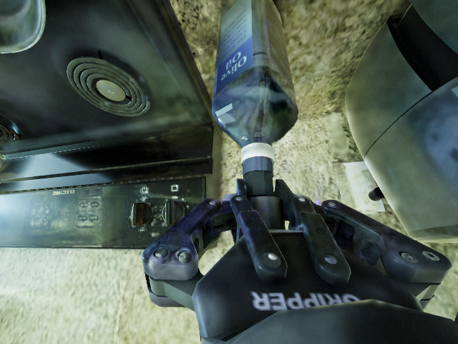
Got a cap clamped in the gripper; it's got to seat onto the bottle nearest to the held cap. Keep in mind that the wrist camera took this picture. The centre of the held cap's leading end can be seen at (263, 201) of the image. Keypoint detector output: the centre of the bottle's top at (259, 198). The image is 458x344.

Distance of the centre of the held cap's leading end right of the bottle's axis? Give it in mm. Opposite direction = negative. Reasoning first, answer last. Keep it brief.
Leading end at (263, 201), bottle at (259, 198)
Gap along the axis ≈ 3.5 mm
Pushed straight on, it lands at (262, 197)
Its miss has a component of 3.6 px right
Scale that way ≈ 1.16 px/mm
Offset = 3.6 / 1.16 = 3.1 mm
=> 3.1
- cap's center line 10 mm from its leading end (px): (263, 213)
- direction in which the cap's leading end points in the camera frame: [0.02, -0.91, 0.42]
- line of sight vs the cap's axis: 75 degrees
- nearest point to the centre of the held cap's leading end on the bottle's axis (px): (259, 202)
